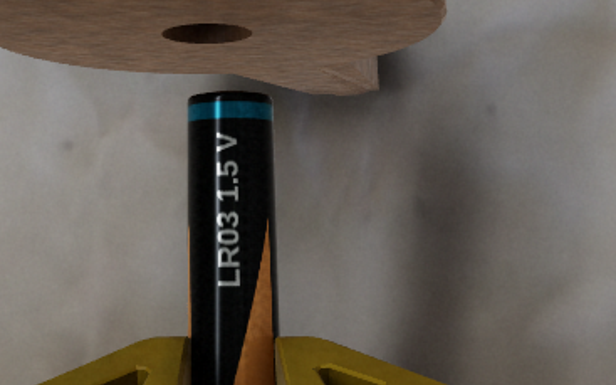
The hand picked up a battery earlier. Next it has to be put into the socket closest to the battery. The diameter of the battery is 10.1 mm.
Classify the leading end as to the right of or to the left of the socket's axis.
right

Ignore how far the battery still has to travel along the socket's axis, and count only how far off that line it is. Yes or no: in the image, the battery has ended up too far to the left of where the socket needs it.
No

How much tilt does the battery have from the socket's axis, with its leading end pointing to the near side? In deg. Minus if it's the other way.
0

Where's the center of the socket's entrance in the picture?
[207, 34]

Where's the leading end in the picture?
[229, 93]

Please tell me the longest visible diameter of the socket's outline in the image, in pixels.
91

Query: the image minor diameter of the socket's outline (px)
20

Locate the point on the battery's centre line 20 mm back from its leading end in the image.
[232, 272]

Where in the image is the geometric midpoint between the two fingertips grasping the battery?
[233, 381]

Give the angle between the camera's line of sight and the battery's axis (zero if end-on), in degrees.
82

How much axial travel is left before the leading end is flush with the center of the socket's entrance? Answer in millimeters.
7.0 mm

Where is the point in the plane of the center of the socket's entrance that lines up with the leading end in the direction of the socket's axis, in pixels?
[228, 35]

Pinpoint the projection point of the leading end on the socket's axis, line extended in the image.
[207, 92]

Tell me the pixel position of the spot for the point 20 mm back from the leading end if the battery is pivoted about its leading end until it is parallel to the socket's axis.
[232, 272]
